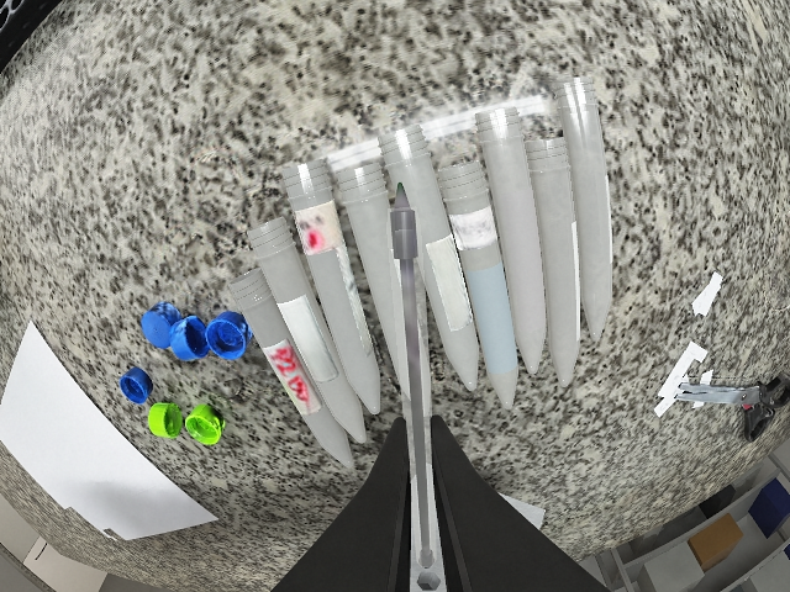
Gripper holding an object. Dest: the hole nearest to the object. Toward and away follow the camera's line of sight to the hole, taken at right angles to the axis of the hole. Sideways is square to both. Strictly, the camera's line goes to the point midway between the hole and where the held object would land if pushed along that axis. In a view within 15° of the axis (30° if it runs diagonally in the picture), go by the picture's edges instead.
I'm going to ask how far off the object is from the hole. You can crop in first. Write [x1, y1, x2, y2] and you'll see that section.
[370, 462, 500, 592]
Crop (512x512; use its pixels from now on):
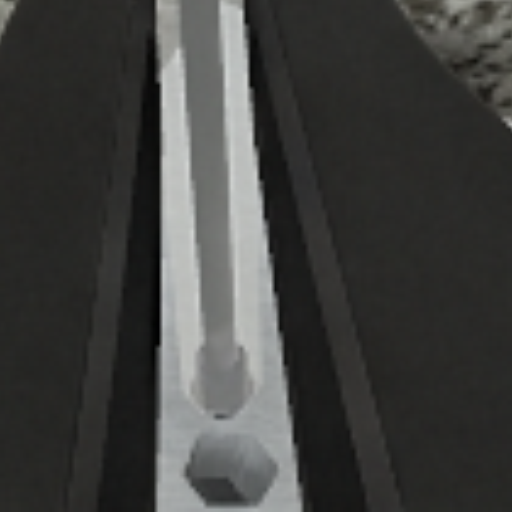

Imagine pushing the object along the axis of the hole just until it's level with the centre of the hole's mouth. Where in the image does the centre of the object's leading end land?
(201, 445)

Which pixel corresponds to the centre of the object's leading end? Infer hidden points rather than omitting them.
(222, 396)

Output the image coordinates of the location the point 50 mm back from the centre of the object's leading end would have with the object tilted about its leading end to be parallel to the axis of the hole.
(326, 137)

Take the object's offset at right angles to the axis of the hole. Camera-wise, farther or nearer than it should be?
Farther

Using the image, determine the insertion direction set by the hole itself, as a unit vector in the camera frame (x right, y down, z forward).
[-0.11, 0.92, 0.37]

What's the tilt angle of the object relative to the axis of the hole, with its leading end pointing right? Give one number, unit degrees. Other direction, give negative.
13

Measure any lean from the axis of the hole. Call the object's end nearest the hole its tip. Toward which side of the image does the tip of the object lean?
Right

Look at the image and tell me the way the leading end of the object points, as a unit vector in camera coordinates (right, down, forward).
[0.08, 0.96, 0.27]

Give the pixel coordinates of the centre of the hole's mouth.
(229, 468)

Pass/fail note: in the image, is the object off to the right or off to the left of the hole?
Off to the left

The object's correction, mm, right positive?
4 mm
